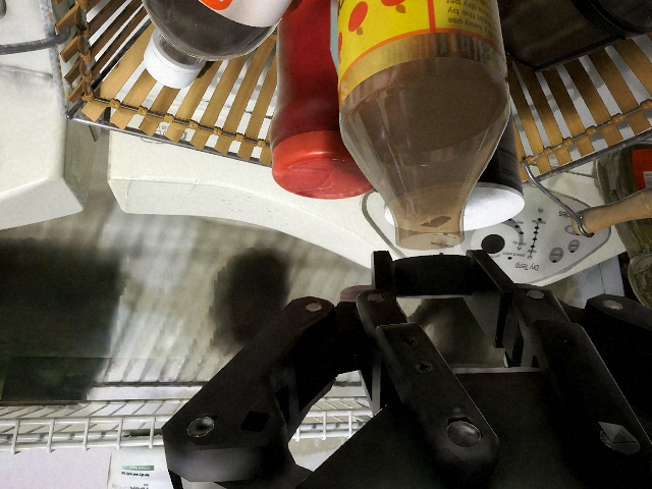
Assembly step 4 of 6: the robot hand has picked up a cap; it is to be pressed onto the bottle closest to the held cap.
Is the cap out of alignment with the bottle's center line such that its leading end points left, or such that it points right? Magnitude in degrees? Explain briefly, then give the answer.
Leading end at (430, 260)
10 mm back along its center line: (432, 286)
If it were straight, that would be at (431, 286)
The difference has a component of 0.4 px right
At about 2.73 px/mm, that's 0.4 / 2.73 = 0.1 mm
Its tail end leans asin(0.1 / 10) = 1° that way, so its leading end points left
=> left, 1°

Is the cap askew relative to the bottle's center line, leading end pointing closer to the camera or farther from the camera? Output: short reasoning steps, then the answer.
If it were straight, the cap would be seen about 77° from end-on
It's seen about 83° from end-on
Its tail end leans 83 - 77 = 6° farther from the camera, so its leading end points closer to the camera
=> closer
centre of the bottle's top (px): (429, 242)
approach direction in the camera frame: [0.02, -0.96, 0.26]
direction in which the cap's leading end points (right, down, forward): [-0.02, -0.98, 0.18]
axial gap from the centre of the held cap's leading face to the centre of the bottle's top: 7.4 mm
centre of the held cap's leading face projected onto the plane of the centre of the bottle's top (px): (429, 241)
